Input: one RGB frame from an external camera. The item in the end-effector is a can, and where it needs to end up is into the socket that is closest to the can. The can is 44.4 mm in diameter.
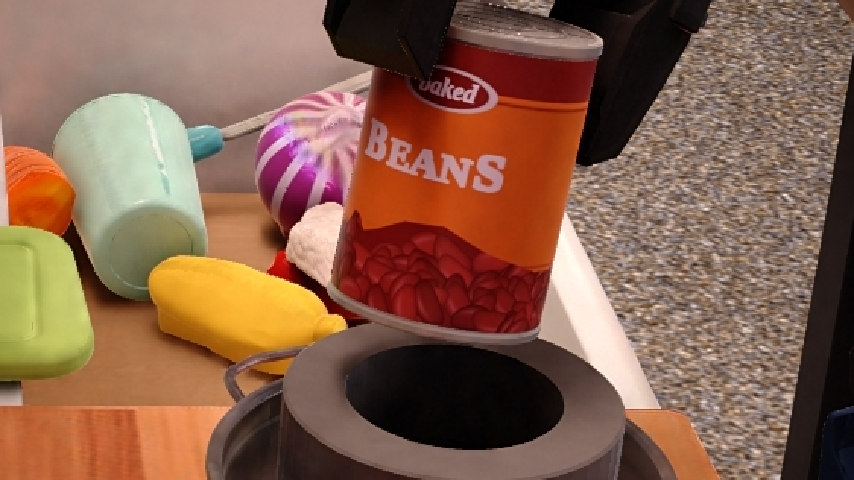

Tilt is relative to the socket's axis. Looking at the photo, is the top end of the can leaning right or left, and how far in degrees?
Right, 6°

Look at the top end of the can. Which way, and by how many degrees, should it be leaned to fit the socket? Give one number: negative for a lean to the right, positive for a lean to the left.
+6°

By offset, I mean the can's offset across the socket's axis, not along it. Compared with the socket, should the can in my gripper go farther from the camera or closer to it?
It should go closer to the camera.

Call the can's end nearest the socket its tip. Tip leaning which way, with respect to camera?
Toward the camera.

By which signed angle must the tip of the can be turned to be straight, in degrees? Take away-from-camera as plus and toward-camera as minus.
+13°

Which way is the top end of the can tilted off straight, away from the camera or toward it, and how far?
Away from the camera, 13 degrees

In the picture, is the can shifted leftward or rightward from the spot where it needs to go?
It's shifted leftward.

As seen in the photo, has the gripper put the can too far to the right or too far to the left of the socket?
It has put it too far to the left.
